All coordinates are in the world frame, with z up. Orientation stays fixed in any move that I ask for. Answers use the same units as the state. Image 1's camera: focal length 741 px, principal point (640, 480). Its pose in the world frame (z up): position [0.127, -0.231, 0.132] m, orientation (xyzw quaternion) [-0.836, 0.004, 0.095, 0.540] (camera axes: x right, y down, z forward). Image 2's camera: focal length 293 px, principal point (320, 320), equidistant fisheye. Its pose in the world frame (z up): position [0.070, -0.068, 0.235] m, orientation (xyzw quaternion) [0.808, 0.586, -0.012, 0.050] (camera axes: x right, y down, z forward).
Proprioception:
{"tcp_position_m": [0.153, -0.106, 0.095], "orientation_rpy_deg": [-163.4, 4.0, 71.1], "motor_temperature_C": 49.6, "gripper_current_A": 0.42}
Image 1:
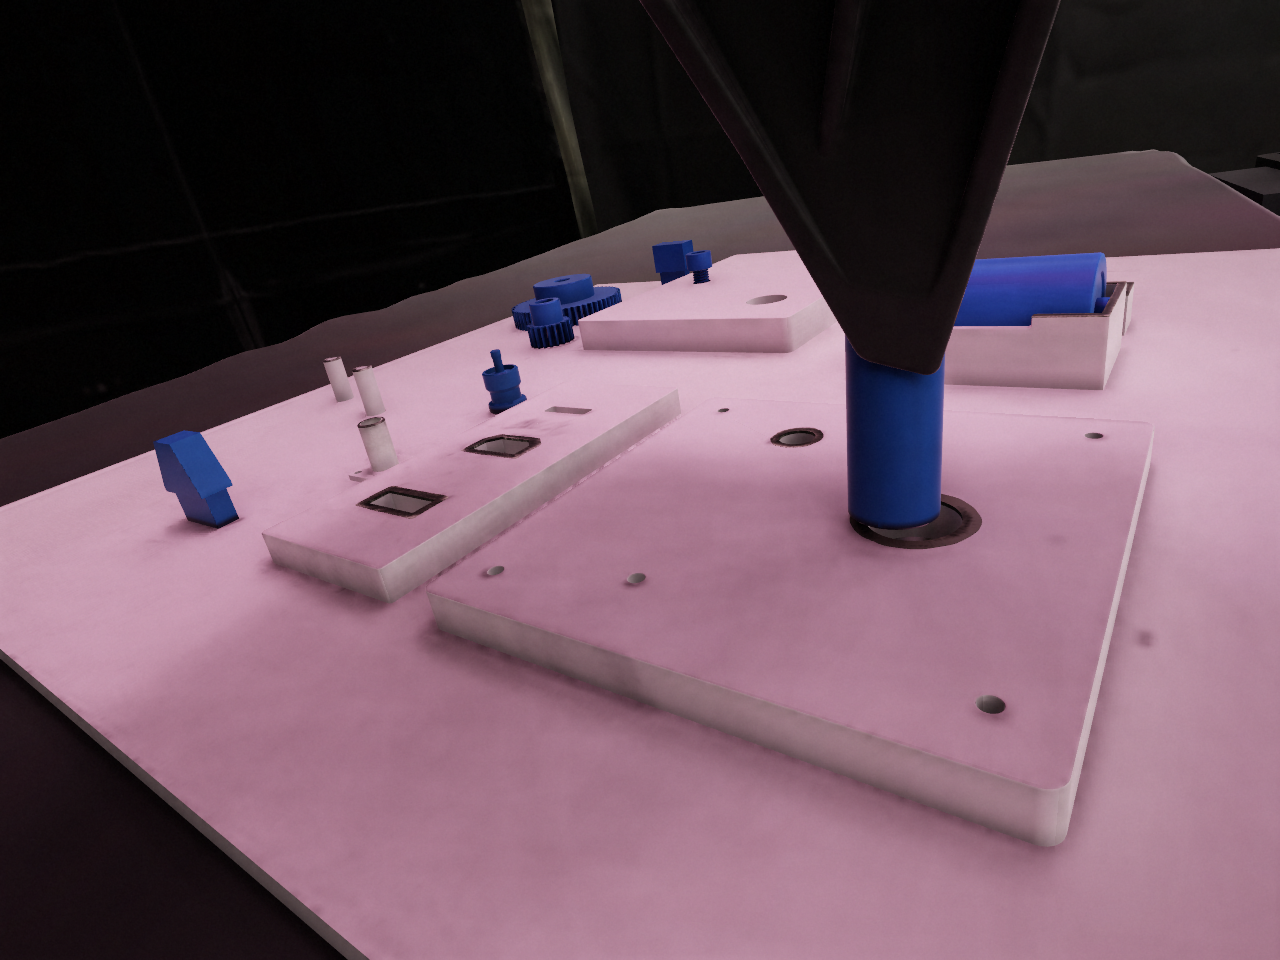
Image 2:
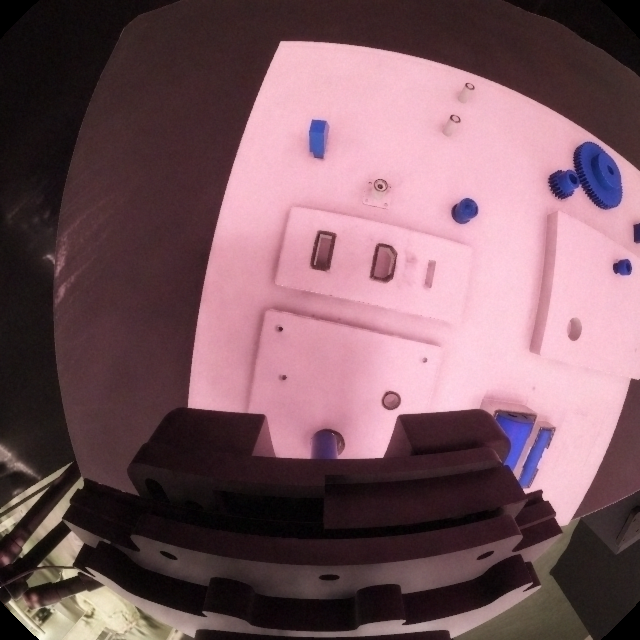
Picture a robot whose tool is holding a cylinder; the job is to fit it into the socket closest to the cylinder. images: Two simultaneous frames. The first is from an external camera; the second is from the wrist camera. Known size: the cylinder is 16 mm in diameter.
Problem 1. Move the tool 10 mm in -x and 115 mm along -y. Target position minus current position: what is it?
[-0.010, -0.115, 0.000]
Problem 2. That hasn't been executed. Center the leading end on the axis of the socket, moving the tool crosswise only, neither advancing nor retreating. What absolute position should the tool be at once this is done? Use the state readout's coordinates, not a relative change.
[0.157, -0.105, 0.095]
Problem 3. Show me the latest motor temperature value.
49.6 C
